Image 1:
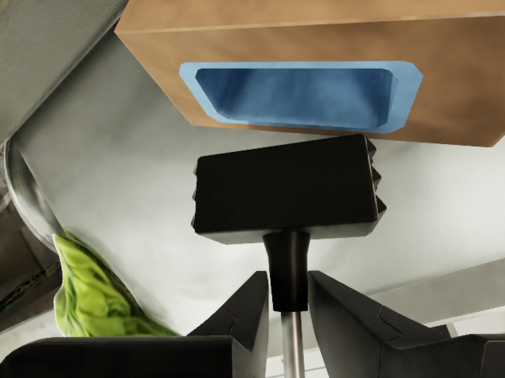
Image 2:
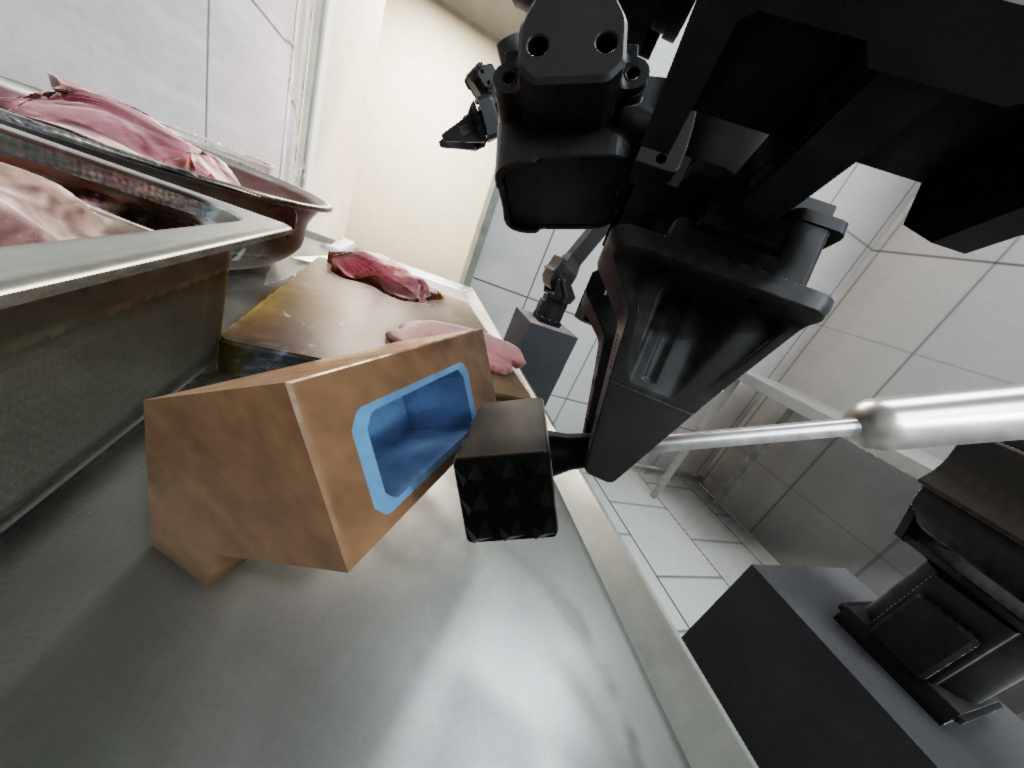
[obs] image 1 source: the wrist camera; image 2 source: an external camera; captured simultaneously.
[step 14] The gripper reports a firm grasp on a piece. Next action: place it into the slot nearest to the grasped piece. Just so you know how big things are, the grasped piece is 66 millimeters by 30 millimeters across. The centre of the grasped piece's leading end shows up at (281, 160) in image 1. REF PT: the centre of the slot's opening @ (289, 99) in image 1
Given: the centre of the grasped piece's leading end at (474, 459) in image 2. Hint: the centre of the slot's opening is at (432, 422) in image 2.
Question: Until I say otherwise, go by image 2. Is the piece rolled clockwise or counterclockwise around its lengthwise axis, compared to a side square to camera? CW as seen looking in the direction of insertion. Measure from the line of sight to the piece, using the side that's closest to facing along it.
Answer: Counterclockwise
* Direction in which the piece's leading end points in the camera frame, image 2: [-0.99, 0.11, 0.08]
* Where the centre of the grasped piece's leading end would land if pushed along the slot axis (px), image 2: (438, 460)
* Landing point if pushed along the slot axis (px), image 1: (290, 123)
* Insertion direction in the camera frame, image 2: [-0.94, 0.09, 0.34]
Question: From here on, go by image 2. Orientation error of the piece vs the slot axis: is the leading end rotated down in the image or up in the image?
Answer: Down
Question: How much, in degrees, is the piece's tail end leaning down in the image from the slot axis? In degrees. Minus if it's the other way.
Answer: -3
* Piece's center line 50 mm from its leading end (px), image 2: (601, 448)
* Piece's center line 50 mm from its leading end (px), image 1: (289, 294)
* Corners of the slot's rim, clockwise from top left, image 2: (363, 415), (461, 367), (473, 426), (389, 505)
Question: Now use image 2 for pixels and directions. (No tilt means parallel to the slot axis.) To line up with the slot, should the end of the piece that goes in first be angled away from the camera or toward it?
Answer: away
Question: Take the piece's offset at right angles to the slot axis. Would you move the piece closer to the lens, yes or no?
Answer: Yes
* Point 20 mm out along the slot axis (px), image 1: (278, 149)
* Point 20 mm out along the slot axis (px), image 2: (476, 420)
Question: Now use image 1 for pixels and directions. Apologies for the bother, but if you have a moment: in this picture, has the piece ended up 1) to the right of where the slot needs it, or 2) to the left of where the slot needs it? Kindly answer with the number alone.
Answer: 1
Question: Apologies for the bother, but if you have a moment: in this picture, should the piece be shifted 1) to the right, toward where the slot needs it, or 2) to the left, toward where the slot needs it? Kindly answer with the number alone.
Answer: 2
